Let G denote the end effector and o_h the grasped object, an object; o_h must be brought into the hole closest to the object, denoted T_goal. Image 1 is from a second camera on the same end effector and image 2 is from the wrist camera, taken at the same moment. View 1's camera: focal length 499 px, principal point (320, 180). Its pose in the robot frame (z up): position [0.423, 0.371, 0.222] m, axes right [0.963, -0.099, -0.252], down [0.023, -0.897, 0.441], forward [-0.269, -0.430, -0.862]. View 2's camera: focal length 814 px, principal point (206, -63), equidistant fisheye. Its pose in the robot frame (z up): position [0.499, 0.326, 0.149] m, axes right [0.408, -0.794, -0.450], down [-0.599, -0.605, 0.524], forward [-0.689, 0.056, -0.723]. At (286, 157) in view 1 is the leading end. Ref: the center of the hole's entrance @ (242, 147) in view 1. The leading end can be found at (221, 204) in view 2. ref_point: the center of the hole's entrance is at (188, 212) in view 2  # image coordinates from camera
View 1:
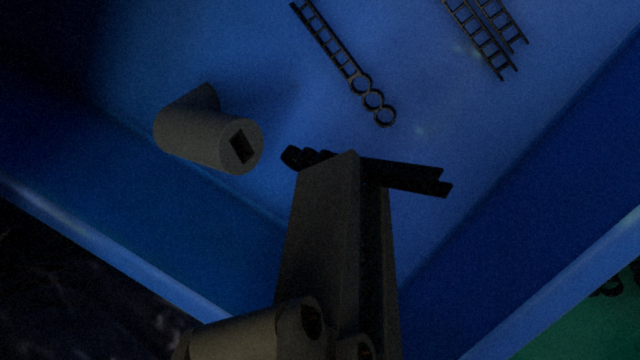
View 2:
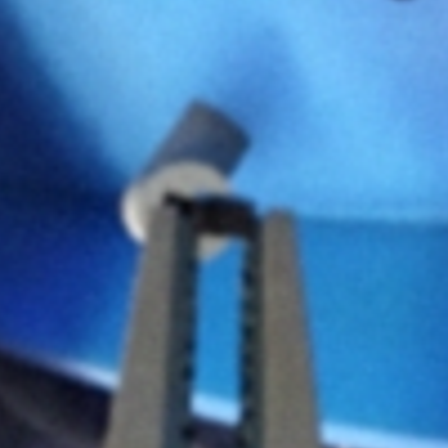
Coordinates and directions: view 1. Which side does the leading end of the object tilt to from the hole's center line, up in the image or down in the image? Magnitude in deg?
4° down
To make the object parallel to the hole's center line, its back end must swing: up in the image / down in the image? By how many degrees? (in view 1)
4° down
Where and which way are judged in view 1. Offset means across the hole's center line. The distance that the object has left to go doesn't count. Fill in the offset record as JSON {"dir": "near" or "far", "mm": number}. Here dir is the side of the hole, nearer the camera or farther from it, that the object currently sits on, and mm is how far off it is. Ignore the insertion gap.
{"dir": "far", "mm": 4.4}
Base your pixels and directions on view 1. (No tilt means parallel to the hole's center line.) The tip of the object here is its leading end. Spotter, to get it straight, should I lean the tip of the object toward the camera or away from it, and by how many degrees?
Toward the camera, 9°
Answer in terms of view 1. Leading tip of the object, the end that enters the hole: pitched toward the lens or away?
Away
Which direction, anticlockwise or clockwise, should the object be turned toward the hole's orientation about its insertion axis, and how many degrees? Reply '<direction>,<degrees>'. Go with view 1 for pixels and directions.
clockwise,9
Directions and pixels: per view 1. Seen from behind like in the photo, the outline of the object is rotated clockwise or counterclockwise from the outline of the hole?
counterclockwise
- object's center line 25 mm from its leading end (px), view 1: (332, 164)
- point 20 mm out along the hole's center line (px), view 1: (277, 157)
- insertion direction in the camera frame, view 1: [-0.74, -0.22, 0.63]
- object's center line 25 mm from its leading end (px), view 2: (221, 208)
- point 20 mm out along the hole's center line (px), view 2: (202, 216)
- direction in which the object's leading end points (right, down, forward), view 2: [0.02, 0.30, 0.95]
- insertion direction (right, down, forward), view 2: [-0.16, 0.30, 0.94]
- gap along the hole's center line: 20.2 mm
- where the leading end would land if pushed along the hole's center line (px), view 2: (205, 202)
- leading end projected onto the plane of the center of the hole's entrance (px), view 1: (250, 147)
